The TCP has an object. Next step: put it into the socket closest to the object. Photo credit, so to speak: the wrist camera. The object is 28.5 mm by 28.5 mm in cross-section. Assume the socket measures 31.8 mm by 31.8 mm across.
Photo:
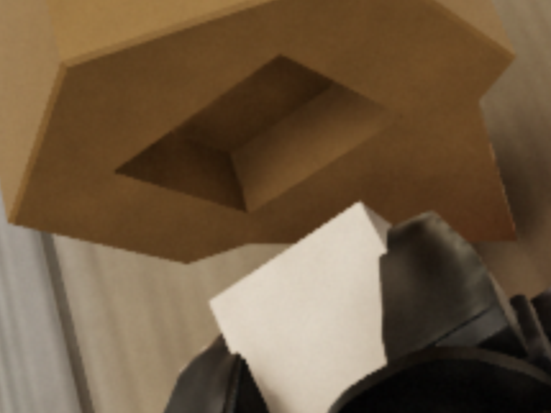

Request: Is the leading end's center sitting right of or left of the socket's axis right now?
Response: Right

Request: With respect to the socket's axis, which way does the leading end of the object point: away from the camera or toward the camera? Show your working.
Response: If it were straight, the object would be seen about 69° from end-on
It's seen about 66° from end-on
Its rear end leans 69 - 66 = 3° toward the camera, so its leading end points away from the camera
Final answer: Away

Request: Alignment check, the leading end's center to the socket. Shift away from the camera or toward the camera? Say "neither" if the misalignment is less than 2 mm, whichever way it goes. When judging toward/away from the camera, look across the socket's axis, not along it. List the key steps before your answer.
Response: Leading end at (321, 274), socket at (263, 143)
Gap along the axis ≈ 13.6 mm
Pushed straight in, it lands at (297, 201)
Its miss has a component of 66.1 px away from the camera
Scale that way ≈ 2.86 px/mm
Offset = 66.1 / 2.86 = 23.1 mm
Final answer: Toward

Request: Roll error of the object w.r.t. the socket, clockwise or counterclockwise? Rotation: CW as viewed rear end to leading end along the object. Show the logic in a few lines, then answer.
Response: Across its leading end, its midline runs from (250, 320) to (394, 226)
Matched to the socket, that would run from (259, 322) to (386, 222)
So it's rolled about 11° clockwise
Final answer: Clockwise

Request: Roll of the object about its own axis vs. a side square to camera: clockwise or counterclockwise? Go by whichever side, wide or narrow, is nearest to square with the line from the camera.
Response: Counterclockwise
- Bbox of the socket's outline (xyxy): [112, 53, 404, 213]
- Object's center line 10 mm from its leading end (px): (347, 325)
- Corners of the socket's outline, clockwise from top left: (112, 172), (280, 53), (404, 115), (249, 213)
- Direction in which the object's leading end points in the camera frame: [-0.40, -0.80, 0.45]
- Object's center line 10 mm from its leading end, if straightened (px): (339, 330)
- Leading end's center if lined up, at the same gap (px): (288, 223)
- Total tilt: 8°
